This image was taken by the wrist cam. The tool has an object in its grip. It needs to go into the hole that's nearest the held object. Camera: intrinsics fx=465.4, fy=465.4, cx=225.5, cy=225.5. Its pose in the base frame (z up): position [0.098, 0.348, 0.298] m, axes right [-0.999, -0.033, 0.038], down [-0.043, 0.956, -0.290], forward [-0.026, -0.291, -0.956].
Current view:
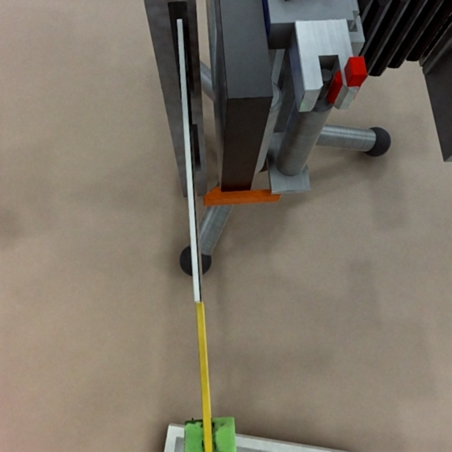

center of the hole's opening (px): [183, 57]
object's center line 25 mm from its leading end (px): [188, 126]
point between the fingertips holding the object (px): [209, 451]
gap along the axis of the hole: 3.7 mm
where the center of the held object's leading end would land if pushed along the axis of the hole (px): [184, 55]
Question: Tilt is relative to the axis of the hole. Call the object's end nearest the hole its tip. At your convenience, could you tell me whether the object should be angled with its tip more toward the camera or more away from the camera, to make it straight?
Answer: Away
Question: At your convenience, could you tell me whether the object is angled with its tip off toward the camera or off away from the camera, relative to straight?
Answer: Toward
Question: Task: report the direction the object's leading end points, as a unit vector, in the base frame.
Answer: [0.11, -0.99, 0.09]
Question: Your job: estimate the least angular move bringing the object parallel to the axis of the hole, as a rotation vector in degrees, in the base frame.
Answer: [5, 1, 0]
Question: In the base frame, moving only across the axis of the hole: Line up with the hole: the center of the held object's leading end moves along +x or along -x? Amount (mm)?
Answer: 0.4 mm +x
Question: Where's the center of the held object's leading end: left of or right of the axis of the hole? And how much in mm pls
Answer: 0.4 mm right
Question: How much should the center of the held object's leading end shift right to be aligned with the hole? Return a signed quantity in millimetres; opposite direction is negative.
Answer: -0.4
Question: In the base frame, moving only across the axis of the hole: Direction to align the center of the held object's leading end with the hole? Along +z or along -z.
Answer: -z
